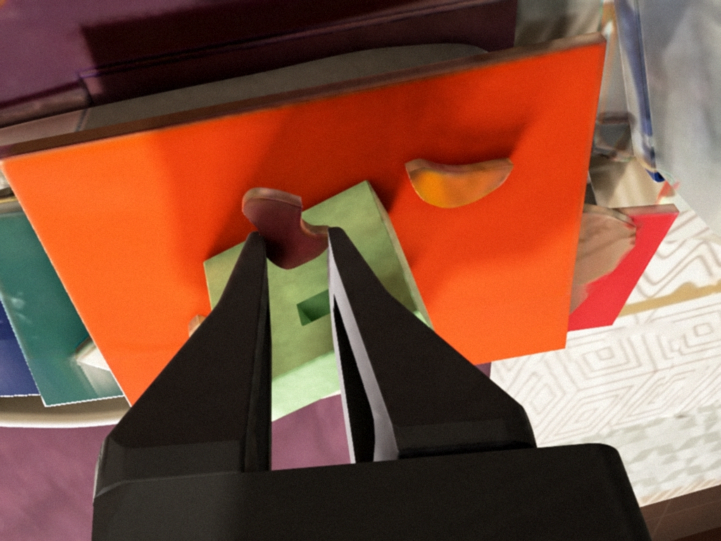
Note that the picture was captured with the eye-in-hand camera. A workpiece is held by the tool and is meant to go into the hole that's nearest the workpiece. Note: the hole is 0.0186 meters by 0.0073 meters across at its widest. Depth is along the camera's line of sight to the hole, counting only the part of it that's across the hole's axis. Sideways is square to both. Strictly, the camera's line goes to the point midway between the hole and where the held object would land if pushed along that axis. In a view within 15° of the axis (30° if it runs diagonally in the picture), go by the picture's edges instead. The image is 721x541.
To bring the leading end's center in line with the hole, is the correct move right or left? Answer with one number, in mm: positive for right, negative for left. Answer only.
-2.2
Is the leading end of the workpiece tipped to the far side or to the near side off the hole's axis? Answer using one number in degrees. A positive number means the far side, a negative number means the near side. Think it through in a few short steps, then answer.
If it were straight, the workpiece would be seen about 44° from end-on
It's seen about 54° from end-on
Its back end leans 54 - 44 = 10° to the far side, so its leading end points to the near side
Answer: -10
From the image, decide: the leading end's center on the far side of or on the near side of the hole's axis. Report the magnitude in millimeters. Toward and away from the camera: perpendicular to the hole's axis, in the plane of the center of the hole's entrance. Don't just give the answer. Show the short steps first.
Leading end at (309, 256), hole at (331, 299)
Gap along the axis ≈ 23.7 mm
Pushed straight in, it lands at (351, 310)
Its miss has a component of 20.6 px to the near side
Scale that way ≈ 3.11 px/mm
Offset = 20.6 / 3.11 = 6.6 mm
Answer: 6.6 mm to the near side
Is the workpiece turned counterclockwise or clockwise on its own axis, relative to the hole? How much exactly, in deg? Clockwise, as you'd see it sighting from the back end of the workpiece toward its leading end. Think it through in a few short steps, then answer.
Across its leading end, its midline runs from (286, 268) to (333, 244)
Matched to the hole, that would run from (287, 269) to (332, 242)
So it's rolled about 4° clockwise
Answer: 4° clockwise
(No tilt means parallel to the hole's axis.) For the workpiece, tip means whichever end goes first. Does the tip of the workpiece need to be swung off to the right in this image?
No.
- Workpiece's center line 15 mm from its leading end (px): (271, 212)
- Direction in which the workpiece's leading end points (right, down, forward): [0.49, 0.60, 0.63]
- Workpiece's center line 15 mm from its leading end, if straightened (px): (278, 216)
